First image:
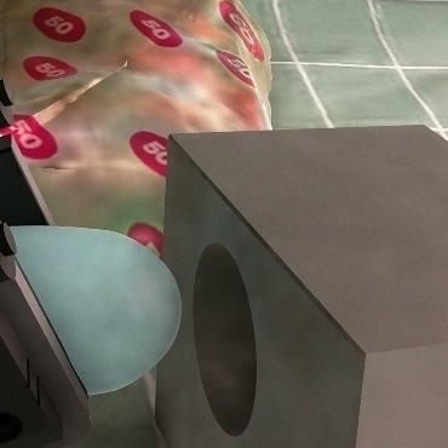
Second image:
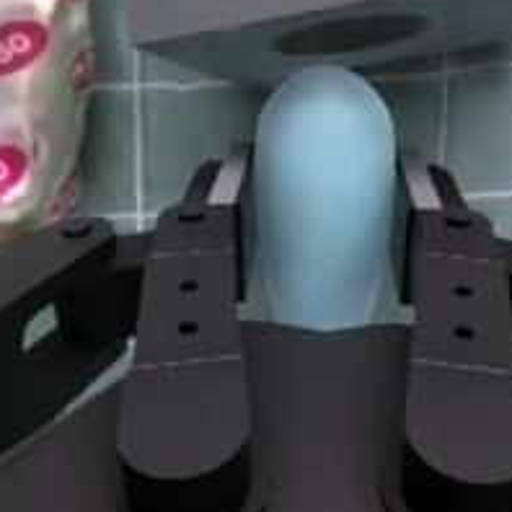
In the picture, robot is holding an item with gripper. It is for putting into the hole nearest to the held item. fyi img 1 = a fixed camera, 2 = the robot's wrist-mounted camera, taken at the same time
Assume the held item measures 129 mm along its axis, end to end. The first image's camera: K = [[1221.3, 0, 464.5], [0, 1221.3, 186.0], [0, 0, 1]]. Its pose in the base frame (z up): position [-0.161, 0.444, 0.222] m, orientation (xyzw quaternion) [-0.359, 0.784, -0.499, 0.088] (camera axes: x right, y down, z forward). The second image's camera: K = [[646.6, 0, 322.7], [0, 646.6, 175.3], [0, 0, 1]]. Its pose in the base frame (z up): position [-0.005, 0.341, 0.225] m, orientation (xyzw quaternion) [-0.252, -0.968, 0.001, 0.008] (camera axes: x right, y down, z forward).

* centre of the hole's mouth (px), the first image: (222, 339)
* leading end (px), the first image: (180, 308)
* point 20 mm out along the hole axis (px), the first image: (114, 352)
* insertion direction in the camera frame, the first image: [0.87, -0.06, 0.49]
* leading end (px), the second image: (325, 66)
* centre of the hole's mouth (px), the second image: (351, 36)
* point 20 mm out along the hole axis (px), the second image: (363, 123)
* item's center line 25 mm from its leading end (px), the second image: (324, 177)
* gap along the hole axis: 6 mm
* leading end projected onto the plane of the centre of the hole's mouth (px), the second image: (321, 38)
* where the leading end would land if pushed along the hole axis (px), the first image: (213, 305)

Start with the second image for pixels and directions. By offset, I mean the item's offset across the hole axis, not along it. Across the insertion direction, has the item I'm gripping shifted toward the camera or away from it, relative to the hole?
It has shifted toward the camera.

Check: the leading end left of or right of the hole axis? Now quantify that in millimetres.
7 mm left

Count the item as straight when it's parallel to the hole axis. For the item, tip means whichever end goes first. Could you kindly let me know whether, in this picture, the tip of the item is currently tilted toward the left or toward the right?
The tip is tilted toward the right.
